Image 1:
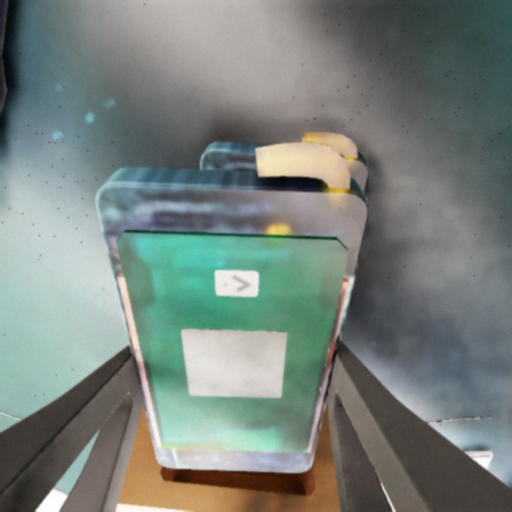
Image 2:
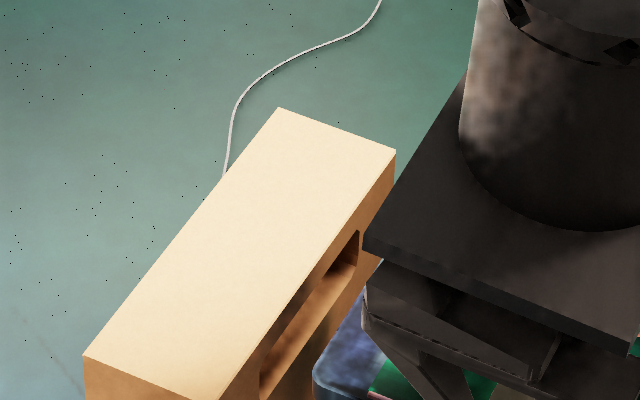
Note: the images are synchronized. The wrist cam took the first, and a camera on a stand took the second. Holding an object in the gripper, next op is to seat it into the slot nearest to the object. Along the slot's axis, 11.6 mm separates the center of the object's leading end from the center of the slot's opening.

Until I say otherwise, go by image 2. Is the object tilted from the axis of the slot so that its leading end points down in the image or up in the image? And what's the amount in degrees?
0°
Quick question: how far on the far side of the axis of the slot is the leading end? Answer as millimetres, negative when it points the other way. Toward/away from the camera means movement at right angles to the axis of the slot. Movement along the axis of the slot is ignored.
-1.6
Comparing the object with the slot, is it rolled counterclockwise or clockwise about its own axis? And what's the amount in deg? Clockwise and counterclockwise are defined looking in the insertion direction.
Counterclockwise, 3°
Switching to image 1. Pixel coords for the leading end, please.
(235, 456)
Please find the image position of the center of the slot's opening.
(239, 463)
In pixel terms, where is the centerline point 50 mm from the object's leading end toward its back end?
(235, 369)
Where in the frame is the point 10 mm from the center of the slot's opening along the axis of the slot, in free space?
(239, 450)
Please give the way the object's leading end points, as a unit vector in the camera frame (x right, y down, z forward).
[-0.03, 0.83, 0.56]
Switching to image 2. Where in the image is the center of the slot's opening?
(310, 315)
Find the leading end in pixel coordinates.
(350, 319)
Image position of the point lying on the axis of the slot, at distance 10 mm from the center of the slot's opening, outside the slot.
(342, 328)
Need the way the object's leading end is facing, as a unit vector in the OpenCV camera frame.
[-0.90, -0.33, 0.30]
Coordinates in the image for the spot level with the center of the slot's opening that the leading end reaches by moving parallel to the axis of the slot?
(312, 305)
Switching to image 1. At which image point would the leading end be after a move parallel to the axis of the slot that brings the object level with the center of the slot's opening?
(235, 471)
